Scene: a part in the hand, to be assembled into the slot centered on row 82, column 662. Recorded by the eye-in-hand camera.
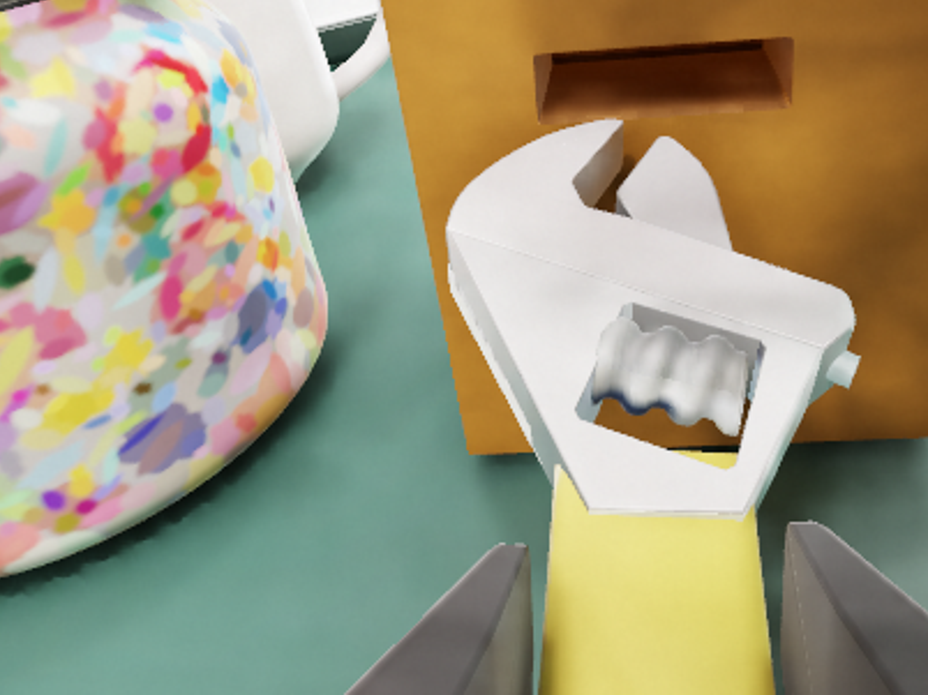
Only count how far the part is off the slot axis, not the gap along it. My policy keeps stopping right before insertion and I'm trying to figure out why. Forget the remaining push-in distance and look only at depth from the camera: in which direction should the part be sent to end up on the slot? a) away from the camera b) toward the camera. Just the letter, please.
b
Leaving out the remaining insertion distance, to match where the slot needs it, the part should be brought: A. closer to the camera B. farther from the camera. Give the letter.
A
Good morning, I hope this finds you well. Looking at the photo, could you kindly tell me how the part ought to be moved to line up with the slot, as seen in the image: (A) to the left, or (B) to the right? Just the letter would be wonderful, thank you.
B
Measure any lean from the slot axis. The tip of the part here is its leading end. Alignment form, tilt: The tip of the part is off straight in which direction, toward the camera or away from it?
The tip is off straight by 13.2° toward the camera.
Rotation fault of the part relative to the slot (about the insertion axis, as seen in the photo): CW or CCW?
CW
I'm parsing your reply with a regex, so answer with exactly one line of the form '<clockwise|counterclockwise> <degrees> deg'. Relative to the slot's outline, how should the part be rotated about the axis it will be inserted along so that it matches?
counterclockwise 6.1 deg
